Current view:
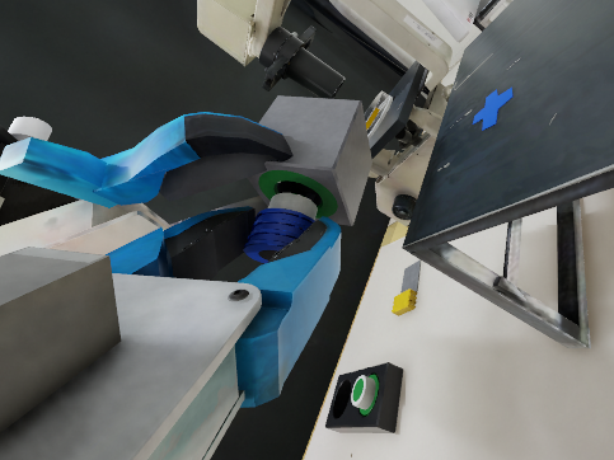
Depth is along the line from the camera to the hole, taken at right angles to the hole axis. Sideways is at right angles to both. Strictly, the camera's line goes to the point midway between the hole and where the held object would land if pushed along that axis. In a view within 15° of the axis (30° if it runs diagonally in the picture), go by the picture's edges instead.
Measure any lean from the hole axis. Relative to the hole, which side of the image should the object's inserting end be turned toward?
Right
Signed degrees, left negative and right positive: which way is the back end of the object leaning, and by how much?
+6°
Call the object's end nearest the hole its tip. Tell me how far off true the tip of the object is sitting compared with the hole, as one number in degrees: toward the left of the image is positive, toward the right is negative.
6°
